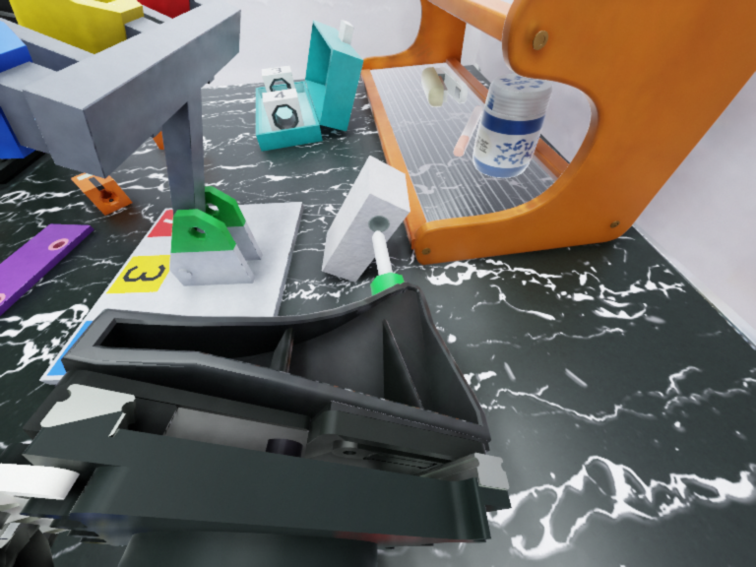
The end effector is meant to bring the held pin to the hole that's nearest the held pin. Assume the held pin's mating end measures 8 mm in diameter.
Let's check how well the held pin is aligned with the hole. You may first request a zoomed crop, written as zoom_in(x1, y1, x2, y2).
zoom_in(330, 180, 430, 280)
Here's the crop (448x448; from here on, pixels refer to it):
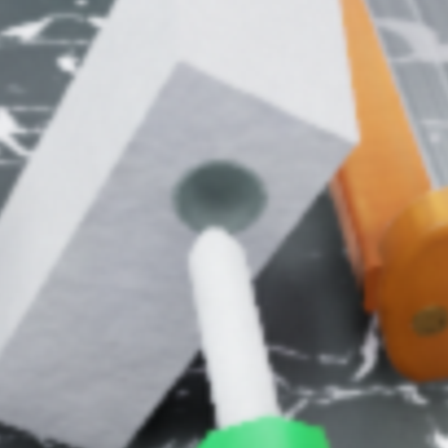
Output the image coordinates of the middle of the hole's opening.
(219, 198)
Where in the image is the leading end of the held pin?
(212, 239)
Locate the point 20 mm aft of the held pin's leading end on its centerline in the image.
(232, 337)
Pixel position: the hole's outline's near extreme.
(218, 164)
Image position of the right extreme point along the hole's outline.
(261, 197)
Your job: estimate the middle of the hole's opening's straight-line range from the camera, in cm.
20.6 cm
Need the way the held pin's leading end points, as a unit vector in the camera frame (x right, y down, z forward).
[-0.13, -0.76, 0.63]
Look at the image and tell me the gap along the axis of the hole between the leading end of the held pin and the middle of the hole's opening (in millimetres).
14.1
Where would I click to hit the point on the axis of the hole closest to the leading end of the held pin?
(221, 261)
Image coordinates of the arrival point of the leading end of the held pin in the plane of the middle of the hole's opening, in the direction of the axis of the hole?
(211, 177)
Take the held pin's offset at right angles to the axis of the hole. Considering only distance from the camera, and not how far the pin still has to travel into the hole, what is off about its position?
It is too close to the camera
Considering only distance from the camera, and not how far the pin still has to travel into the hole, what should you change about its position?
Move it farther from the camera
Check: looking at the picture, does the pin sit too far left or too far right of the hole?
Too far left
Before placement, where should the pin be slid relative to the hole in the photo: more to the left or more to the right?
It should be slid more to the right.
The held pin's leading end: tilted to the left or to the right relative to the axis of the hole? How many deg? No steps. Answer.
7° left
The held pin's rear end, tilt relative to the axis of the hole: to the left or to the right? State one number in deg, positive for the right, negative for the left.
+7
